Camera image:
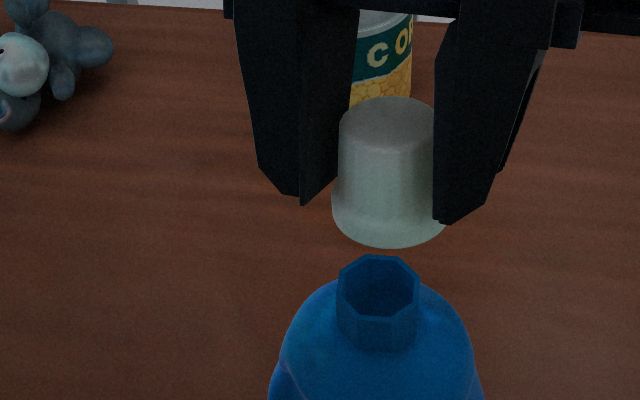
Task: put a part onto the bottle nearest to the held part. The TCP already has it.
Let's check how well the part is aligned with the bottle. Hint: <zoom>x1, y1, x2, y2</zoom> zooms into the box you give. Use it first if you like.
<zoom>210, 70, 540, 400</zoom>
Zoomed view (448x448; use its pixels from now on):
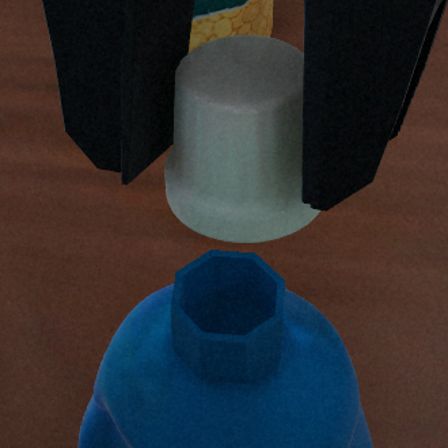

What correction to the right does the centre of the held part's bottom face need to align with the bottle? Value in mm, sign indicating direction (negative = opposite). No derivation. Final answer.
-2.8

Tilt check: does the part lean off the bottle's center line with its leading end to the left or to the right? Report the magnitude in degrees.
Right, 1 degree

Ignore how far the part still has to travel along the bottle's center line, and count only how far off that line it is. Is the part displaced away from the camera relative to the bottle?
Yes

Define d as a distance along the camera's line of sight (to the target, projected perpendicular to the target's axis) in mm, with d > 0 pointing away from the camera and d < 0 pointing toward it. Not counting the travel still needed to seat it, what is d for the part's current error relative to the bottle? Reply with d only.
5.6

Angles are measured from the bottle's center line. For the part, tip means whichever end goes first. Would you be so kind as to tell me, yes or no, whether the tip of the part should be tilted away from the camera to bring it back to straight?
Yes

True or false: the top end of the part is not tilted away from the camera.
False
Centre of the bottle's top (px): (228, 294)
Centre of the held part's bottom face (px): (246, 191)
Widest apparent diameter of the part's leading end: 161 px
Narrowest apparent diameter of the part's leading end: 103 px
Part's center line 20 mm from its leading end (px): (244, 89)
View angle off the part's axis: 50 degrees
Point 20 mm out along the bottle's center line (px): (228, 218)
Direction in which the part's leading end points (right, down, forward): [0.07, 0.78, 0.63]
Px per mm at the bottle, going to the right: 5.8

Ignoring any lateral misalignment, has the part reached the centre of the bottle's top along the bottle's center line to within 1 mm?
No
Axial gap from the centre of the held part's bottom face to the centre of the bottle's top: 20.1 mm
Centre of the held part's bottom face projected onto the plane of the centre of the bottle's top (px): (244, 268)
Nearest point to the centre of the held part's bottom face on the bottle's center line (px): (228, 218)
